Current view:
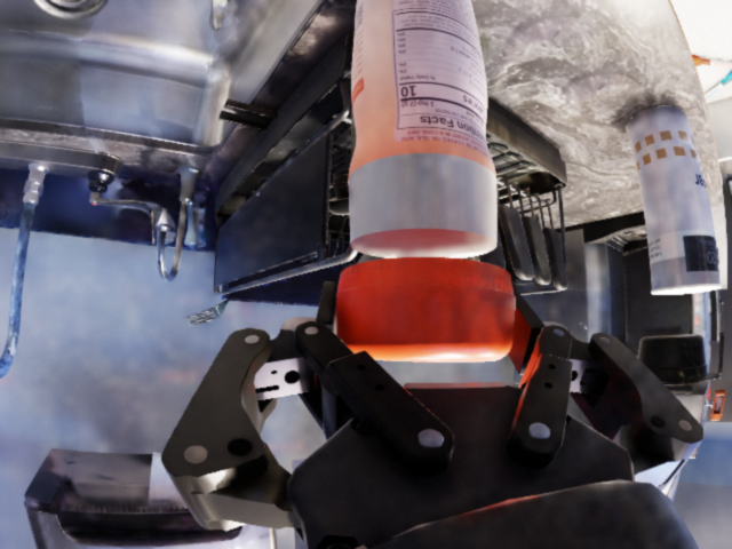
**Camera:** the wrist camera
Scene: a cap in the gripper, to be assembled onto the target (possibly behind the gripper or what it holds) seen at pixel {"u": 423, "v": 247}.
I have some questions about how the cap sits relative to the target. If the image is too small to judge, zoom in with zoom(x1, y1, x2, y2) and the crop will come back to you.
zoom(260, 110, 610, 460)
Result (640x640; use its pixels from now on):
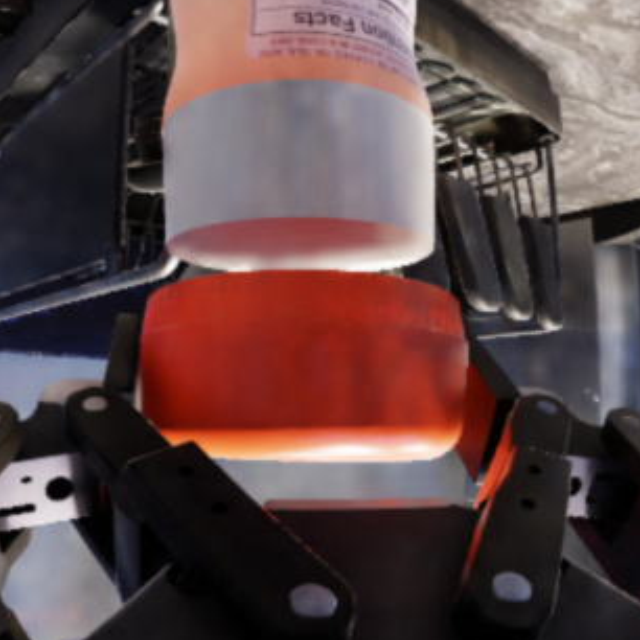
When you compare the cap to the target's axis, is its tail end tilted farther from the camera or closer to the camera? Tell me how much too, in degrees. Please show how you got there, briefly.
If it were straight, the cap would be seen about 82° from end-on
It's seen about 78° from end-on
Its tail end leans 82 - 78 = 4° closer to the camera, so its leading end points farther from the camera
Final answer: 4° closer
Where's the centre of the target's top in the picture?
(299, 252)
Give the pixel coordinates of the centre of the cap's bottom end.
(303, 308)
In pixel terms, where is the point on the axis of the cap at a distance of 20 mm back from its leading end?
(301, 394)
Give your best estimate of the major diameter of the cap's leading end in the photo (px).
312
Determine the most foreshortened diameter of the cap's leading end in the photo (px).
66
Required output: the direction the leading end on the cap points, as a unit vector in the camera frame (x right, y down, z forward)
[0.04, -0.98, 0.21]
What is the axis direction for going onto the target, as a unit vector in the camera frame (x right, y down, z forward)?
[0.03, -0.99, 0.14]
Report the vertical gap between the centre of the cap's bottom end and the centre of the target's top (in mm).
15.2
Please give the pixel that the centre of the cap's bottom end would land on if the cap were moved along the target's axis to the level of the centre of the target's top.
(303, 244)
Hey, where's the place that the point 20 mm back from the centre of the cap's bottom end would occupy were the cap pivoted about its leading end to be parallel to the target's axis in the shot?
(302, 395)
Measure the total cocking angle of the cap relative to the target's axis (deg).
4
